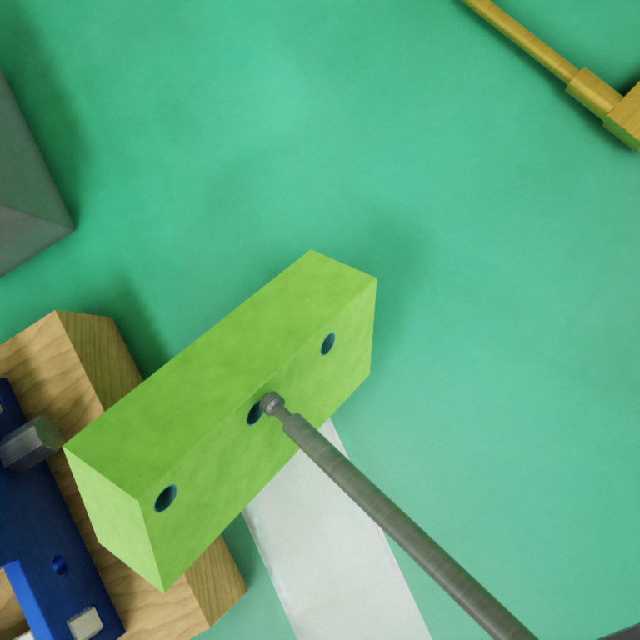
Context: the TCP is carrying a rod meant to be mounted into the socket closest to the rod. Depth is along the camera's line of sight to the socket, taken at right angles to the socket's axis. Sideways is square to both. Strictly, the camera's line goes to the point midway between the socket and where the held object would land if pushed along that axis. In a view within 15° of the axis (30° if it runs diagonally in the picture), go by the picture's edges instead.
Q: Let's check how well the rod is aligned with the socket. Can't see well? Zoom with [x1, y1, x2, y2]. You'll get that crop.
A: [210, 330, 390, 510]
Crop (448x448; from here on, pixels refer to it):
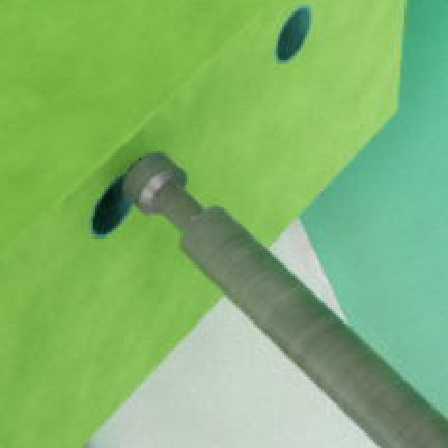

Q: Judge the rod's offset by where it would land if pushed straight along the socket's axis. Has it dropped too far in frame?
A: No

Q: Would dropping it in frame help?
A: Yes

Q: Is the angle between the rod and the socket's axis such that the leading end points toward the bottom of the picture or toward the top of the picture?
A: Up

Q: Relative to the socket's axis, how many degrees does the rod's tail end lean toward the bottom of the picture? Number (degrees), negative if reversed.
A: 12

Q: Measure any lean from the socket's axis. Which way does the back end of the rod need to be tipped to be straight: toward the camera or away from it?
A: The back end needs to be tipped away from the camera.

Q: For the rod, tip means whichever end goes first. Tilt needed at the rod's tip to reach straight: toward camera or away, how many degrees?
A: Toward, 8°
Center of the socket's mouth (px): (113, 206)
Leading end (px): (142, 171)
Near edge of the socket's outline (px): (100, 199)
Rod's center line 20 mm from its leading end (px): (266, 292)
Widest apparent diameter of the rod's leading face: 59 px
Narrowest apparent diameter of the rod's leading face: 33 px
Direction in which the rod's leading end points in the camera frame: [-0.64, -0.51, 0.58]
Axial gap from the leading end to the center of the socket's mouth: 2.0 mm
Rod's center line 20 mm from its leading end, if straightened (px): (302, 262)
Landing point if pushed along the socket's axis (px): (126, 162)
